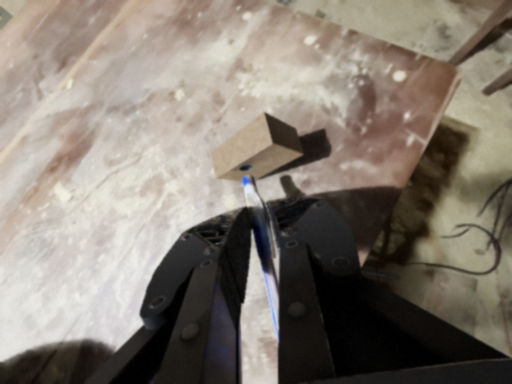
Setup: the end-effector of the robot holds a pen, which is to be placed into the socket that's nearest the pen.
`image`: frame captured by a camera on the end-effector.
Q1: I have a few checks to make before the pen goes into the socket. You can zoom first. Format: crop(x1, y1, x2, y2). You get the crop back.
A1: crop(190, 140, 290, 240)
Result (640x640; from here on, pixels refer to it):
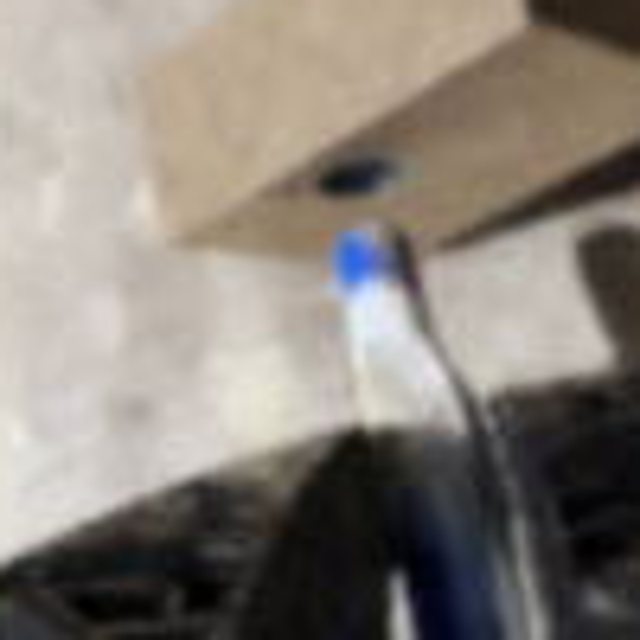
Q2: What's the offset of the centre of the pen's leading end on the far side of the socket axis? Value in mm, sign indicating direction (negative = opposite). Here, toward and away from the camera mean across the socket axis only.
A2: 1.8
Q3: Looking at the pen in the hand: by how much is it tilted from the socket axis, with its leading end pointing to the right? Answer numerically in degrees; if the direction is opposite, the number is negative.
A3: 1
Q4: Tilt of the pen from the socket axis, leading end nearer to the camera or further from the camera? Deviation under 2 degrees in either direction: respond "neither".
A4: Further
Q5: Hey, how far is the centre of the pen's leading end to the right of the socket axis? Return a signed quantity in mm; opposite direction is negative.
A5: -0.2
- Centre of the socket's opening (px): (360, 179)
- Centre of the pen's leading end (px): (371, 232)
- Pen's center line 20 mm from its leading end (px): (404, 386)
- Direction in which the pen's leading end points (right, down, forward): [-0.20, -0.88, 0.43]
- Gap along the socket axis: 6.1 mm
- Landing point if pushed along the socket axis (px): (360, 185)
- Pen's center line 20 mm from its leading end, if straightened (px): (409, 396)
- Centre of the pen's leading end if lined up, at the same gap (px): (371, 227)
